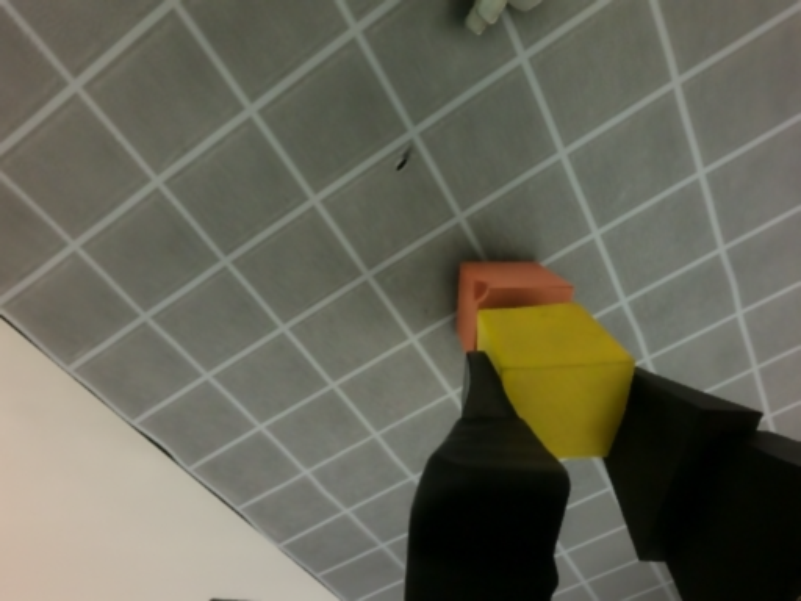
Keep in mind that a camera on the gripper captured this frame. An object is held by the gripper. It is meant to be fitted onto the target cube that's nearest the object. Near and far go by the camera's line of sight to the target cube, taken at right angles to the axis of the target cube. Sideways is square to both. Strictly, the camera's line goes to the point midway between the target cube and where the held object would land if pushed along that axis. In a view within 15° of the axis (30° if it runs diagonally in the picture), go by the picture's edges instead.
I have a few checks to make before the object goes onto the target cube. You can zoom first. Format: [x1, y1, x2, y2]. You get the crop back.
[400, 200, 640, 440]
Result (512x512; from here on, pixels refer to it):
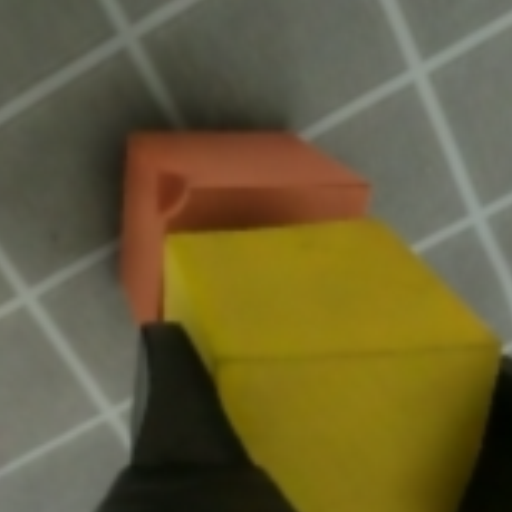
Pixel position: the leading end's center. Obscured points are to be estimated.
(263, 317)
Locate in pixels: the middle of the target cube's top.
(259, 278)
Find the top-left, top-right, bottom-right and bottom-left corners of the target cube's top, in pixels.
(167, 188), (375, 182), (343, 360), (153, 366)
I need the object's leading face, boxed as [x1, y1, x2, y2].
[161, 217, 380, 406]
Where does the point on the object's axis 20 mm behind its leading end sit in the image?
(301, 390)
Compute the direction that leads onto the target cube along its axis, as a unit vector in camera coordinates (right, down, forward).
[-0.05, -0.38, 0.93]
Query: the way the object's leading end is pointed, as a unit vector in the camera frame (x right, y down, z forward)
[0.04, -0.40, 0.91]
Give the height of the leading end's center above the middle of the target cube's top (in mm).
8.0
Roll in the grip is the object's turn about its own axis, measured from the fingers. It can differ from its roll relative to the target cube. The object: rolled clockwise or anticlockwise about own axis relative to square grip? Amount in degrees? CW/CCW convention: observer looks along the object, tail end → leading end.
6 deg anticlockwise
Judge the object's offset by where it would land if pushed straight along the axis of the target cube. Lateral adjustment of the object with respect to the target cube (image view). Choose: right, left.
Right
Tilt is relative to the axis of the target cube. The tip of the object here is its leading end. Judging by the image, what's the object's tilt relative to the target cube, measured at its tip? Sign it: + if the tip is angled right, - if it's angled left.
5°
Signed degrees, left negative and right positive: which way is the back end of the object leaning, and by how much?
-5°
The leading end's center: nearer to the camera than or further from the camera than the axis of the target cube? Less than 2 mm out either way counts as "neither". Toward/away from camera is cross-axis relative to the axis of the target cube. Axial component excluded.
neither
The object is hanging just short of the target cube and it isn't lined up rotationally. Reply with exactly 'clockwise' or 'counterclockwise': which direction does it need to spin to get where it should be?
clockwise
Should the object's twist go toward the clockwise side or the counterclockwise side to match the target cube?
clockwise
